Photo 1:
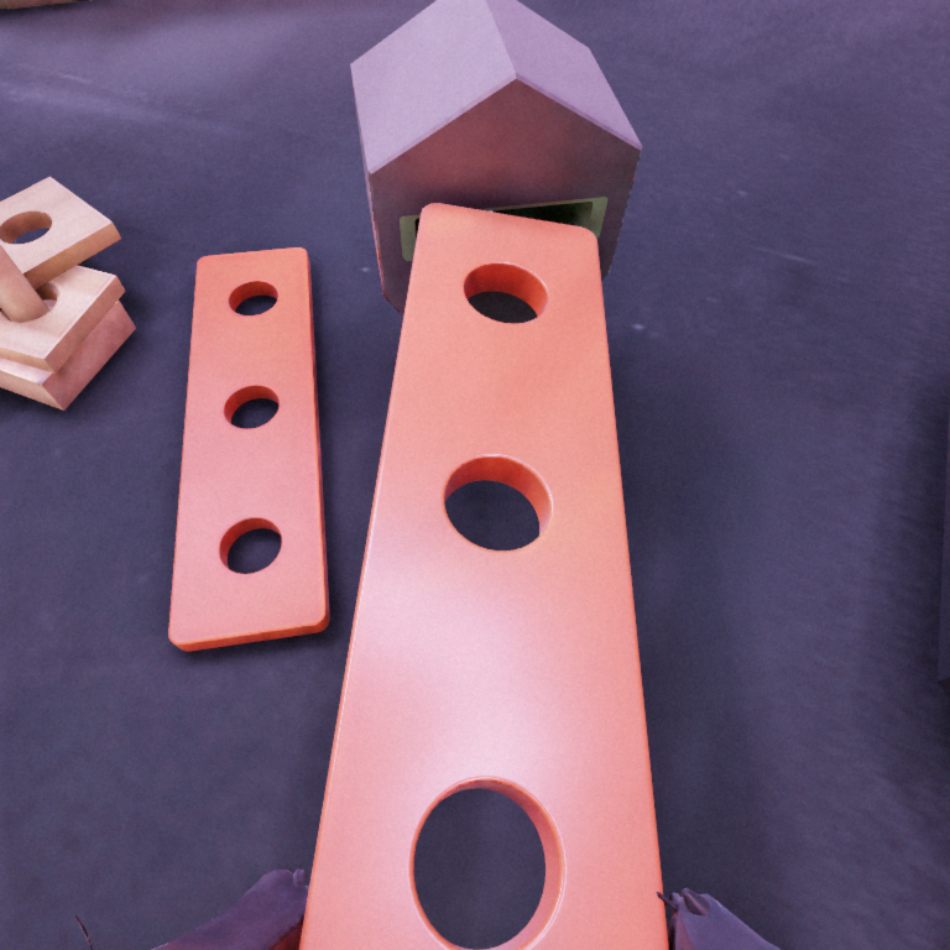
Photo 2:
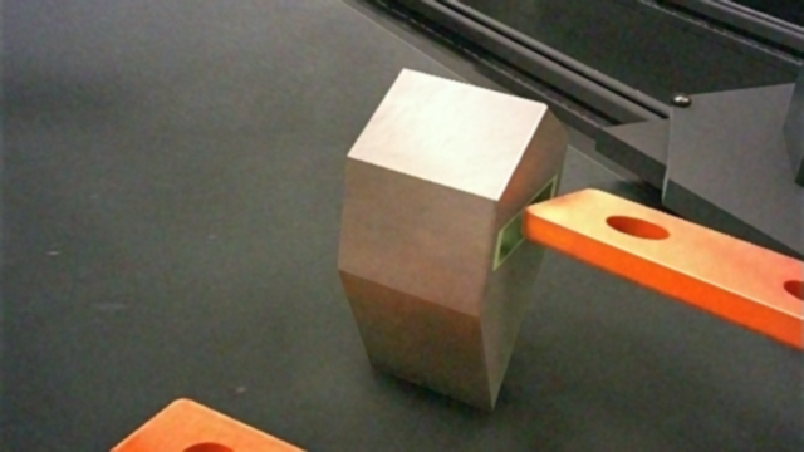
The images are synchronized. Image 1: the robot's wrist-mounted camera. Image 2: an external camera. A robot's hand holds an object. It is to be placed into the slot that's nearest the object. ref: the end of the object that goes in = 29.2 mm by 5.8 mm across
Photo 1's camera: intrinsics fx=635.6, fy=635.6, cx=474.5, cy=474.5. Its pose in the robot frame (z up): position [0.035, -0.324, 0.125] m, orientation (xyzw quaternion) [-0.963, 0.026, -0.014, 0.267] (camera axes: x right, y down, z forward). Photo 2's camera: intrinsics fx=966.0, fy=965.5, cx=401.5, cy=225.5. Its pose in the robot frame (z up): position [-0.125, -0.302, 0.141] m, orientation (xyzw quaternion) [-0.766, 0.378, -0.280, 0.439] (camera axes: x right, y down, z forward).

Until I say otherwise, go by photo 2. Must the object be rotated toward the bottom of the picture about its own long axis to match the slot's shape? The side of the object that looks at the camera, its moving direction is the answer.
Yes
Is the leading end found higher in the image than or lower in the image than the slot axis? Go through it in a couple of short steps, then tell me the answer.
Leading end at [554, 209], slot at [527, 219]
Gap along the axis ≈ 5.6 mm
Pushed straight in, it lands at [529, 202]
Its miss has a component of 17.8 px toward the top of the picture
Scale that way ≈ 4.72 px/mm
Offset = 17.8 / 4.72 = 3.8 mm
=> Higher
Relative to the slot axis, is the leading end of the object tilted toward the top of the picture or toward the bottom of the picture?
Up
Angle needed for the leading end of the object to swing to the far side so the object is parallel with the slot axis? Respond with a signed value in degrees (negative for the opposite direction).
-13
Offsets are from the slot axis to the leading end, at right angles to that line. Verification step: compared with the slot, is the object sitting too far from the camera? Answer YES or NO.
NO
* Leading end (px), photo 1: [507, 228]
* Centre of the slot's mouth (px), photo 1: [504, 229]
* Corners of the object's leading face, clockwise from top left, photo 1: [425, 199], [594, 227], [584, 255], [422, 230]
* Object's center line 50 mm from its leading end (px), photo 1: [498, 481]
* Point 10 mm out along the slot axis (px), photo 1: [516, 267]
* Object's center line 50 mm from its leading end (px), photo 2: [791, 299]
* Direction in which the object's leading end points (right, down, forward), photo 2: [-0.76, -0.33, 0.56]
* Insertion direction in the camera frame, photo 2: [-0.89, -0.28, 0.36]
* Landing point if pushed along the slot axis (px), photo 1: [500, 207]
